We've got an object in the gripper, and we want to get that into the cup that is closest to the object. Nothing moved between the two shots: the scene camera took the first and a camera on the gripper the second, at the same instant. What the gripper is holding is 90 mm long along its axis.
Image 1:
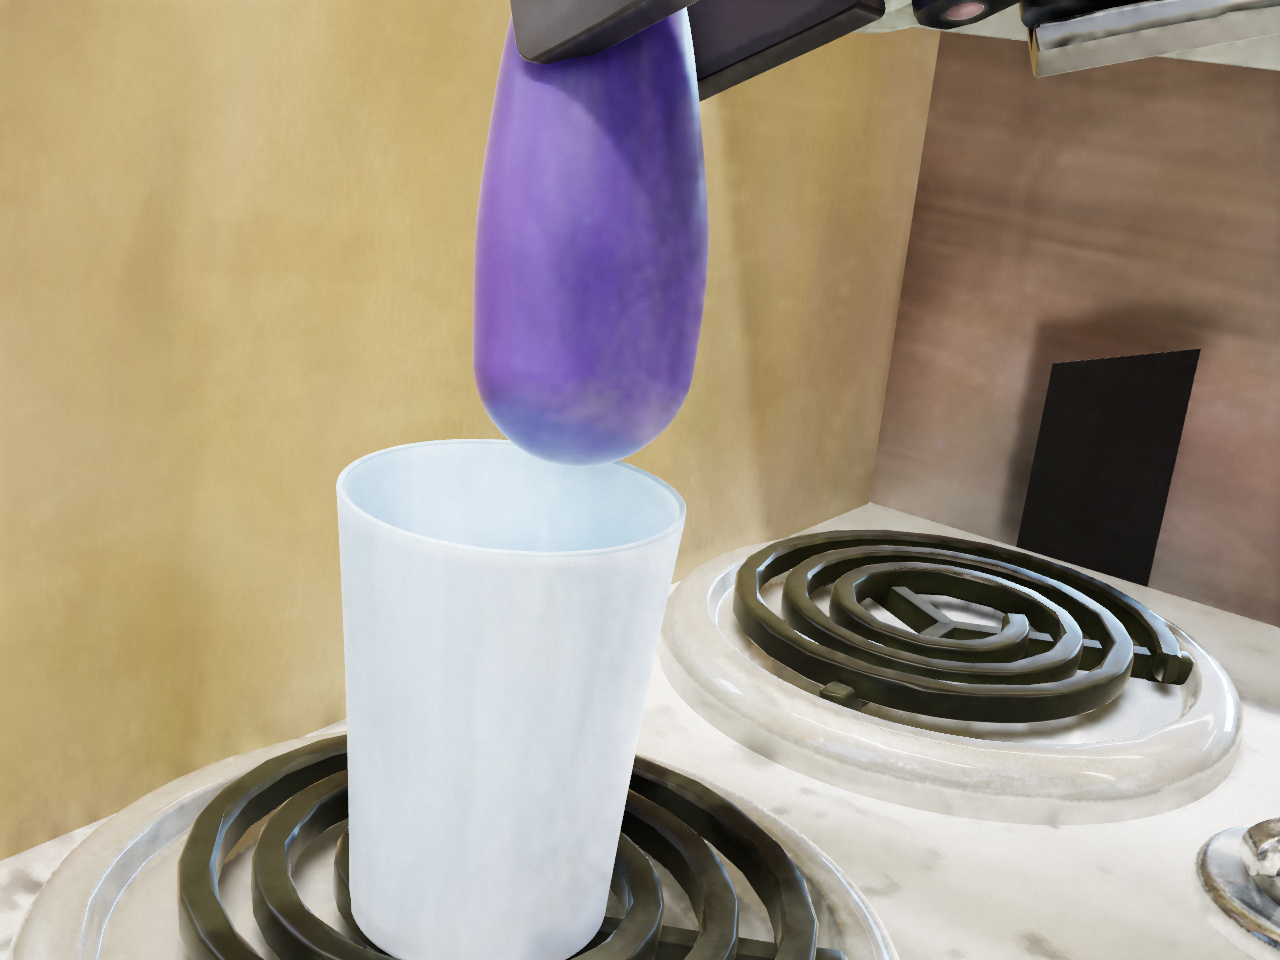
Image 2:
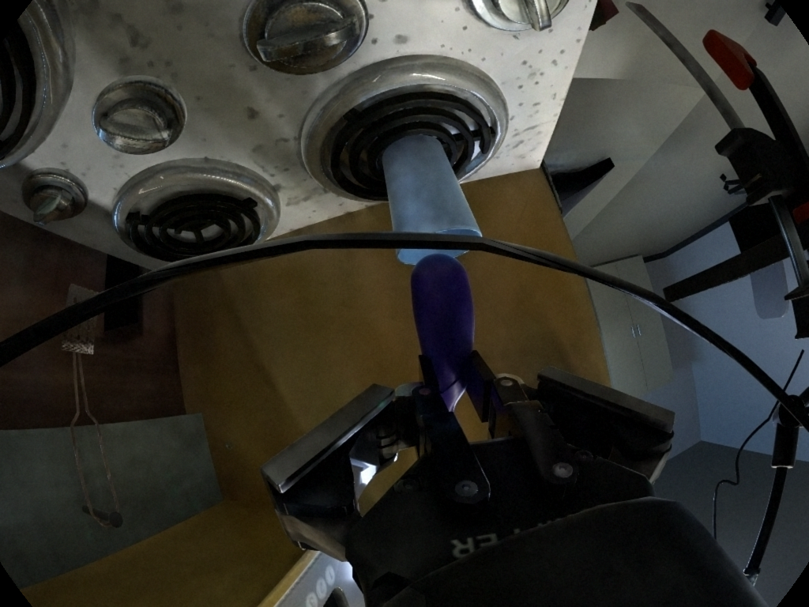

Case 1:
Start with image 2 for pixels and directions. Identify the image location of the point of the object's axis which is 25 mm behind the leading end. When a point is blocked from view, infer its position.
(441, 301)
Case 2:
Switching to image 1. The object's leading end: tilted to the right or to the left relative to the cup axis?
Right
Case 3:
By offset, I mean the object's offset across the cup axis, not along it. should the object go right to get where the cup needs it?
no
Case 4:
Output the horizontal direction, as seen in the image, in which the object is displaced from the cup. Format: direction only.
right
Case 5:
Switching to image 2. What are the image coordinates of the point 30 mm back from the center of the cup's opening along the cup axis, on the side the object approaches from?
(453, 300)
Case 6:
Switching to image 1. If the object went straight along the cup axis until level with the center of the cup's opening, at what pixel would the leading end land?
(574, 501)
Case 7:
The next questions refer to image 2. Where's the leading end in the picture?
(435, 253)
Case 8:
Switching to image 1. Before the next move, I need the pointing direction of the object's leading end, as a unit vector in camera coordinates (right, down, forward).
[-0.04, 0.99, 0.11]
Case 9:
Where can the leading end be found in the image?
(577, 466)
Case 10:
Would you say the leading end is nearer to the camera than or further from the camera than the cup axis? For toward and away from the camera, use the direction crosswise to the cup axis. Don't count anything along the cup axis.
Nearer
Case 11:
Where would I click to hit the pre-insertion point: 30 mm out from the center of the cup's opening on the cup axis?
(532, 278)
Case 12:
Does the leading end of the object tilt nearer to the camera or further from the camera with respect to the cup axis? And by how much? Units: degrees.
11° nearer
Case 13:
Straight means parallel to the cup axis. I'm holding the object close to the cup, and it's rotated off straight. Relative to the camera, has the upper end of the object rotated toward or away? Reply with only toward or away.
away
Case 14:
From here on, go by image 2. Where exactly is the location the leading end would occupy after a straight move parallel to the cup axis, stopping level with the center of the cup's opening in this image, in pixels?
(432, 244)
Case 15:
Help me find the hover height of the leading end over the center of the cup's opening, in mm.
5
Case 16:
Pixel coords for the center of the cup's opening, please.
(439, 248)
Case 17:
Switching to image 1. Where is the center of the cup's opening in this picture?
(514, 491)
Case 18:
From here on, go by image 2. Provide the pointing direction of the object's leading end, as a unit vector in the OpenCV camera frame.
[-0.12, -0.99, 0.03]
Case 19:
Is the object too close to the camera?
Yes.
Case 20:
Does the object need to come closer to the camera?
No.
